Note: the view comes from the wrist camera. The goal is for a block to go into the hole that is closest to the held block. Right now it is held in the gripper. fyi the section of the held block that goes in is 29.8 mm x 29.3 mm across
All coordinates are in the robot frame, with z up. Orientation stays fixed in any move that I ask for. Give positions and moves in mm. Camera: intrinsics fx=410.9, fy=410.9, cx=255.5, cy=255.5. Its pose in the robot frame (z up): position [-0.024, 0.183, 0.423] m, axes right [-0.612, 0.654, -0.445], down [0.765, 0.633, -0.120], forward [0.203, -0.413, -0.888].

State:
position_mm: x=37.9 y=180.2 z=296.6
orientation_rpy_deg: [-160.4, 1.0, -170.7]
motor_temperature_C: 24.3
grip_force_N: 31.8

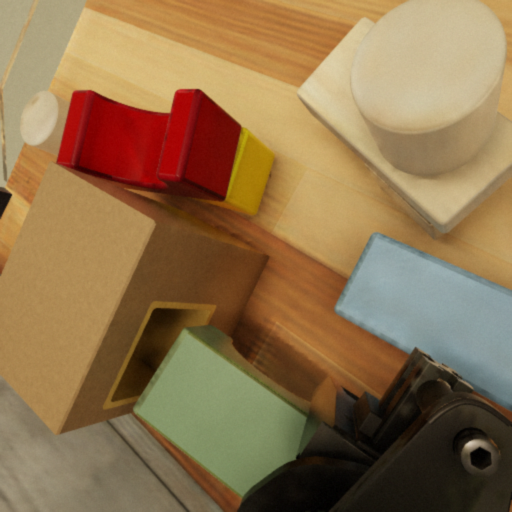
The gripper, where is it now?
x=37.9 y=180.2 z=296.6

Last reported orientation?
[-160.4, 1.0, -170.7]

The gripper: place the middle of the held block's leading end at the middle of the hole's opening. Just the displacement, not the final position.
x=0.3 y=-5.1 z=-0.2
